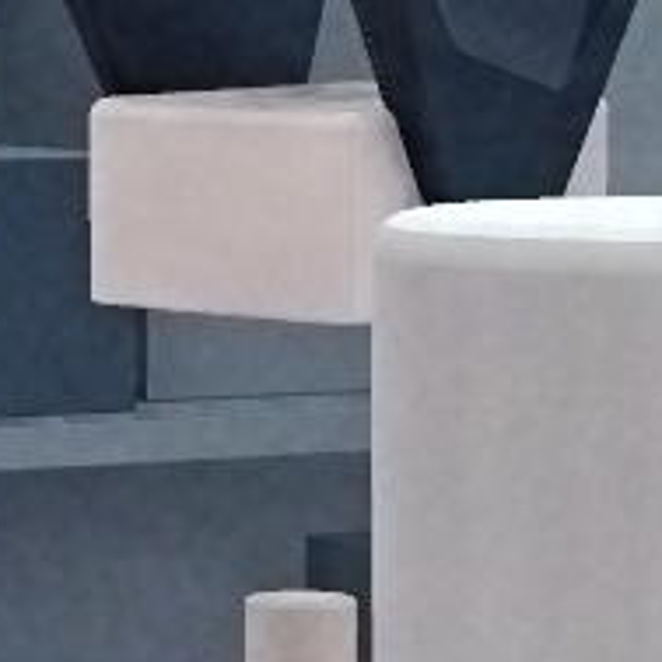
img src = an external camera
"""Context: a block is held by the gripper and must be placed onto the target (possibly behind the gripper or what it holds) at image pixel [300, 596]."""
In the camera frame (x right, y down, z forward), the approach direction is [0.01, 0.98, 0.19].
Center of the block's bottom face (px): (348, 300)
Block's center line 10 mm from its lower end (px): (349, 171)
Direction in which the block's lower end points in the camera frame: [0.02, 0.98, 0.22]
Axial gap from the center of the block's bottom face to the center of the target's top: 23.1 mm
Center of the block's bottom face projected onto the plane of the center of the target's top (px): (344, 596)
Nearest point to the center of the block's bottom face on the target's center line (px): (304, 300)
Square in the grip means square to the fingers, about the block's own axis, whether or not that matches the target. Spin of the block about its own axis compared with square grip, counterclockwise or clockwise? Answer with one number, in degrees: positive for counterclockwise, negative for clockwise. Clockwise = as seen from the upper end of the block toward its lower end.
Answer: 1
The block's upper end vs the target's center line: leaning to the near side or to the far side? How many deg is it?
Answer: 1 degree to the near side
